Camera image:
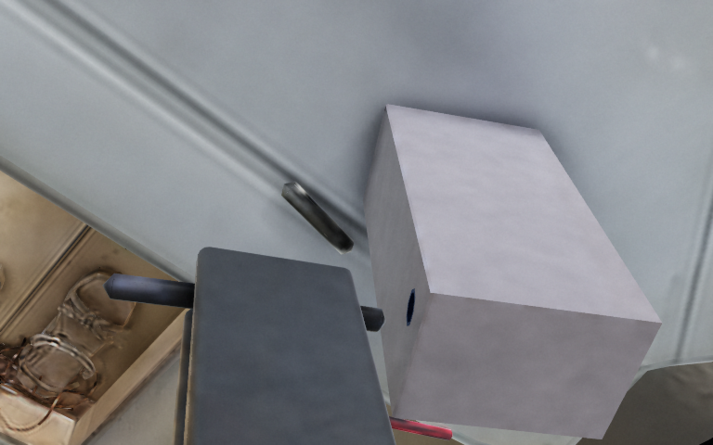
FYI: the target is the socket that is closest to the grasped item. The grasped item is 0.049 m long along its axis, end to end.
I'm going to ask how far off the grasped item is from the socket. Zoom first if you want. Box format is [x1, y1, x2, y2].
[340, 260, 460, 380]
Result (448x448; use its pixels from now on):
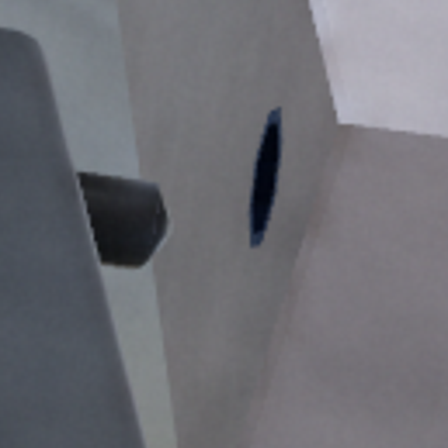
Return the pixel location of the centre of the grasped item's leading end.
(176, 229)
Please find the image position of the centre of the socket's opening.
(265, 177)
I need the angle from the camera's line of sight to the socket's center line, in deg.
76.2°
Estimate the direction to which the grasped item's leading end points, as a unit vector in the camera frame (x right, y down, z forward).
[0.95, 0.16, 0.27]
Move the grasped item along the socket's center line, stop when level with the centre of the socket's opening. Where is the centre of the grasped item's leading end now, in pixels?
(294, 244)
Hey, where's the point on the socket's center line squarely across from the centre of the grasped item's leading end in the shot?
(152, 163)
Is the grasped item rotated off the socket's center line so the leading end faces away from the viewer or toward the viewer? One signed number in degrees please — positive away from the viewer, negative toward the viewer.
6.9
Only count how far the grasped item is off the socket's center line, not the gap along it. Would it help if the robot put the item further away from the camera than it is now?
Yes
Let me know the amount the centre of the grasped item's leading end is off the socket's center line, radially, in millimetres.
8 mm
